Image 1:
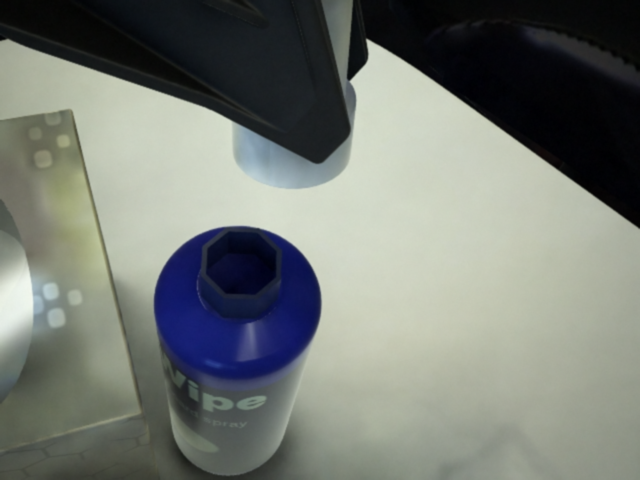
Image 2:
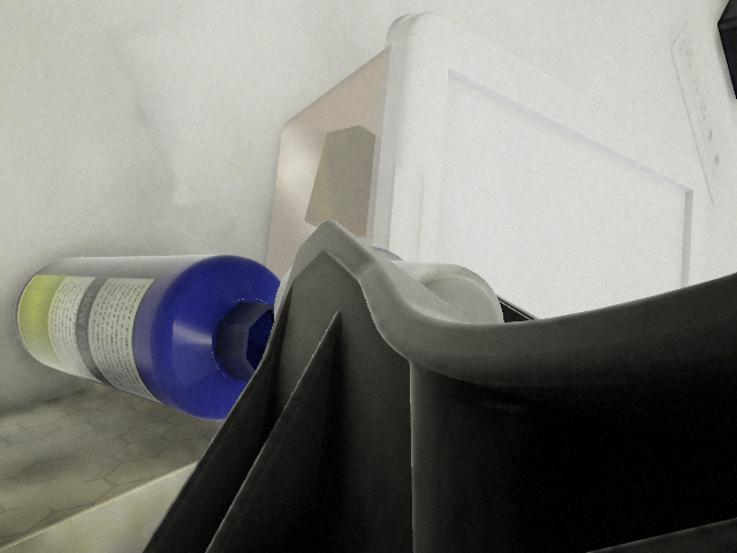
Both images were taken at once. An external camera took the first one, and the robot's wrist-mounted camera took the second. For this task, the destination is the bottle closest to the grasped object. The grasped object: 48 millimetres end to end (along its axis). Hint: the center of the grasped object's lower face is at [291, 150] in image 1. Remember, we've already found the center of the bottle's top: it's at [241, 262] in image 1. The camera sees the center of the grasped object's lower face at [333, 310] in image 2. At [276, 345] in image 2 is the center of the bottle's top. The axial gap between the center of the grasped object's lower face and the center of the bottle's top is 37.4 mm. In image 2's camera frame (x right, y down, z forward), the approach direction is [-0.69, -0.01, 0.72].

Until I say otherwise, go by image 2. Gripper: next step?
Swing the grasped object's tail end 4° toward the top of the picture and 16° to the far side, pivoting on its leading end. Shift the grasped object 10 mm toward the bottom of the picture and 13 mm to the far side. Then push it straight on.
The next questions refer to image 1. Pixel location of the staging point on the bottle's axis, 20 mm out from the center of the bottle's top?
[244, 227]
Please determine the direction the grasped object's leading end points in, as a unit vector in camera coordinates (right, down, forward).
[-0.06, 0.70, 0.71]
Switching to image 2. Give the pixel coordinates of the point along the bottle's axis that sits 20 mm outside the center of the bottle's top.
[322, 352]
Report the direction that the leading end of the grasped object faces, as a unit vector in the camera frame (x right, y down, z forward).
[-0.46, -0.04, 0.89]
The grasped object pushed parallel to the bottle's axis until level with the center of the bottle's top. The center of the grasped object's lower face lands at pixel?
[242, 303]
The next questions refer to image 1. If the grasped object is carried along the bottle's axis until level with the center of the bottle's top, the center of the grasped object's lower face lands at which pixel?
[280, 224]
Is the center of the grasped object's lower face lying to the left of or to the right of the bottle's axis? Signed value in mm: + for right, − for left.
10
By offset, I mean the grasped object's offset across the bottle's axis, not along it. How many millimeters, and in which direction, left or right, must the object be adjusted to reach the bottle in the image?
10 mm, left
